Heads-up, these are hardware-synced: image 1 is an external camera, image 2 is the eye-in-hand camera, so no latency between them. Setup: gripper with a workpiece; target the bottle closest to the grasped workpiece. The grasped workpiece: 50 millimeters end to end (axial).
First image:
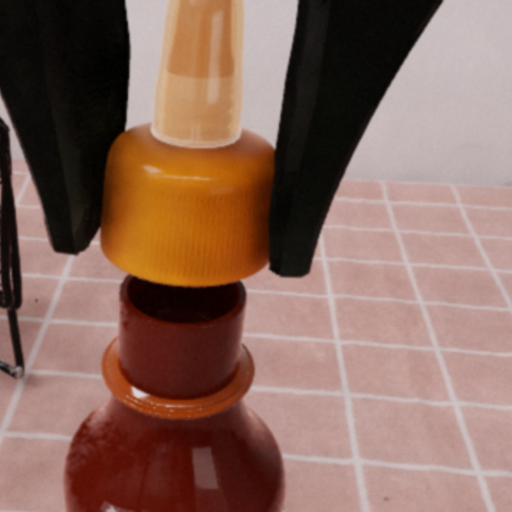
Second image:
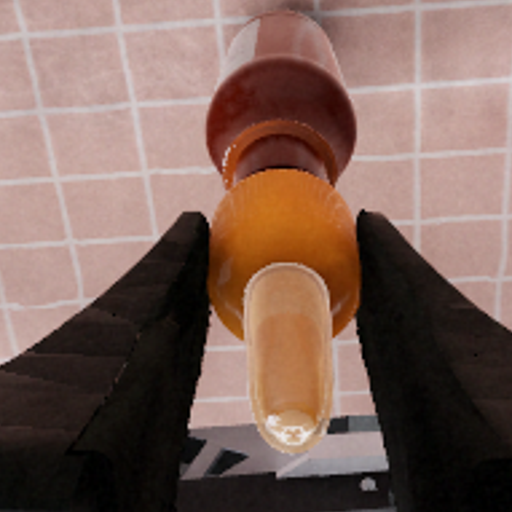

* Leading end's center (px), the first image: [186, 245]
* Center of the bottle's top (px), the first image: [183, 290]
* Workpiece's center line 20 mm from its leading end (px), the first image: [192, 142]
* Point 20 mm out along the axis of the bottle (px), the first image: [187, 197]
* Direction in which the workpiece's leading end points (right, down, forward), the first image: [-0.05, 0.89, 0.46]
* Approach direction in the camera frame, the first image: [-0.04, 0.86, 0.52]
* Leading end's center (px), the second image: [282, 234]
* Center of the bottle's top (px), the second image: [281, 210]
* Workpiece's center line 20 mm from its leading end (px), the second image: [283, 291]
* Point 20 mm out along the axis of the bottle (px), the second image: [281, 263]
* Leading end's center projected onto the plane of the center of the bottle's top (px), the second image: [282, 210]
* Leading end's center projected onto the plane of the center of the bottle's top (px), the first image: [184, 290]
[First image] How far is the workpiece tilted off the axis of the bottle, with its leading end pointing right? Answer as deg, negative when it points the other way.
-1
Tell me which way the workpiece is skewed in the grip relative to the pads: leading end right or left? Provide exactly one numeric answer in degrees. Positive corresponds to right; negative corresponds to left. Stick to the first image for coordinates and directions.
0
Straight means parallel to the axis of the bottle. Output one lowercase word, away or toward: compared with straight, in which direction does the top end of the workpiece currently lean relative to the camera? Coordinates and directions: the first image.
away
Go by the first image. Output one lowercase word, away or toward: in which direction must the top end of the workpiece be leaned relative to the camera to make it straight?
toward
